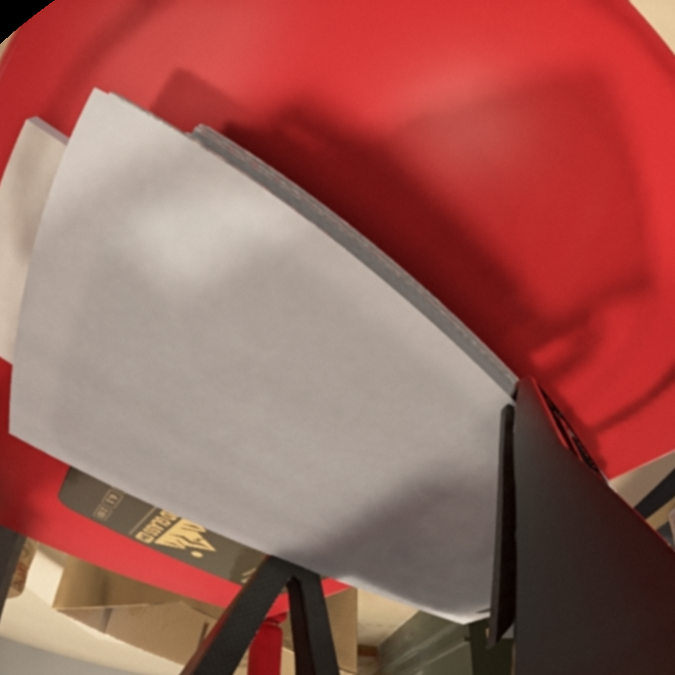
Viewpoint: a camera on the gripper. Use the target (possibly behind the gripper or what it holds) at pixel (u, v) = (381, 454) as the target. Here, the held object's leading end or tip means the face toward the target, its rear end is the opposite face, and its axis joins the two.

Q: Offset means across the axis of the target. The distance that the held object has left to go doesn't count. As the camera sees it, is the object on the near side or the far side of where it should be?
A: the near side

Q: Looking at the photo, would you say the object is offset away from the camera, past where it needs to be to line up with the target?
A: No

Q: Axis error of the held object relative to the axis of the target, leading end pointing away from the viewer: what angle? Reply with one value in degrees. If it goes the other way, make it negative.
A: 0

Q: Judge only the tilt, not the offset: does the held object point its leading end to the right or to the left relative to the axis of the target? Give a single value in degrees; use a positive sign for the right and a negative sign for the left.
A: 1

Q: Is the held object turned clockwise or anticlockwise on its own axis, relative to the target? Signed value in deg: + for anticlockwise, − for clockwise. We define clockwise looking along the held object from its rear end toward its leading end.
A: -1
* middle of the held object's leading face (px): [383, 508]
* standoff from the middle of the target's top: 23.9 mm
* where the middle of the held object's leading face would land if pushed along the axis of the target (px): [384, 434]
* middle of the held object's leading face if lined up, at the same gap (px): [380, 525]
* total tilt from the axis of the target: 1°
